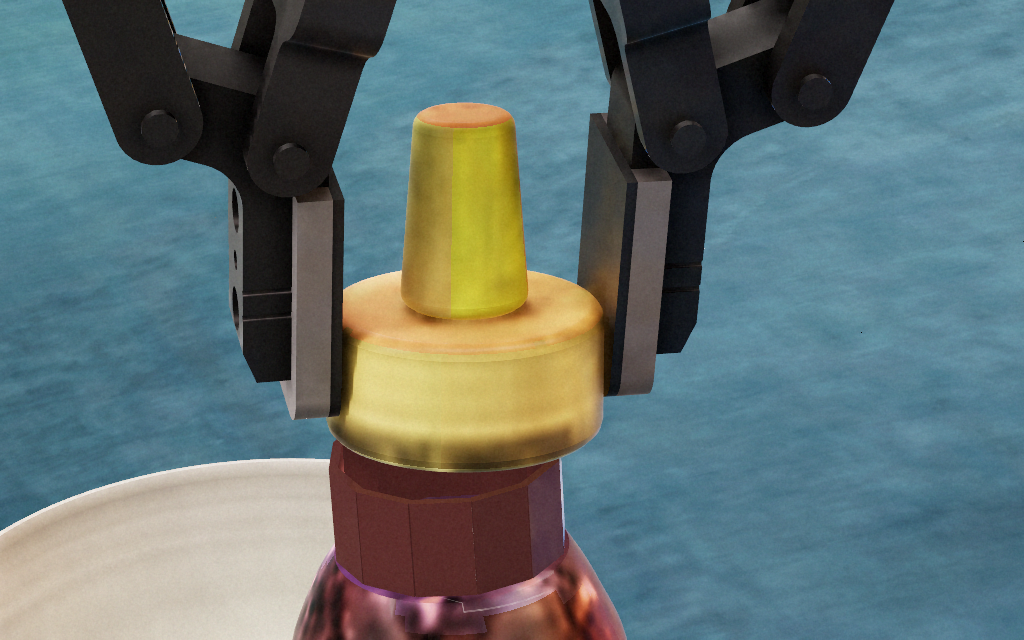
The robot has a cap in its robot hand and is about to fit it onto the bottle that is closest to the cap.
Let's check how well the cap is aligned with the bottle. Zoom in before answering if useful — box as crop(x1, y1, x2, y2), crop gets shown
crop(190, 30, 800, 640)
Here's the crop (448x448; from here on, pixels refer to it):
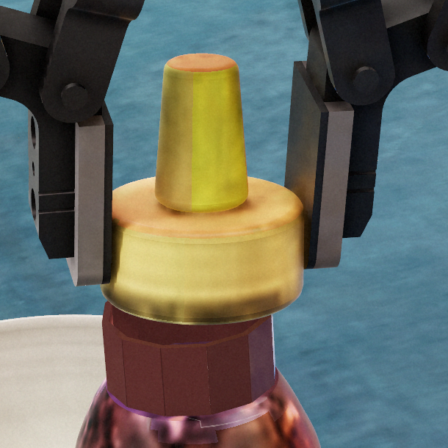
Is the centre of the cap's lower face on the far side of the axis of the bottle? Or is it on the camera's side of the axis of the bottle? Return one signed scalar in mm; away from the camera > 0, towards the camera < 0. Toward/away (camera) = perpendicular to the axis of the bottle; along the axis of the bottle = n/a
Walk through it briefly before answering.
Bottom at (201, 291), bottle at (187, 309)
Gap along the axis ≈ 5.1 mm
Pushed straight on, it lands at (203, 314)
Its miss has a component of 6.3 px towards the camera
Scale that way ≈ 2.16 px/mm
Offset = 6.3 / 2.16 = 2.9 mm
Answer: -2.9
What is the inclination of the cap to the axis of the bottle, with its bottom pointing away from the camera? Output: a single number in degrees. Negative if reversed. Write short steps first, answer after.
If it were straight, the cap would be seen about 65° from end-on
It's seen about 70° from end-on
Its top leans 70 - 65 = 5° away from the camera, so its bottom points towards the camera
Answer: -5
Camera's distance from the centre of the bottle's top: 49.1 cm
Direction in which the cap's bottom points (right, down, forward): [0.00, 0.95, 0.31]
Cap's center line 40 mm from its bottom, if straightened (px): (188, 106)
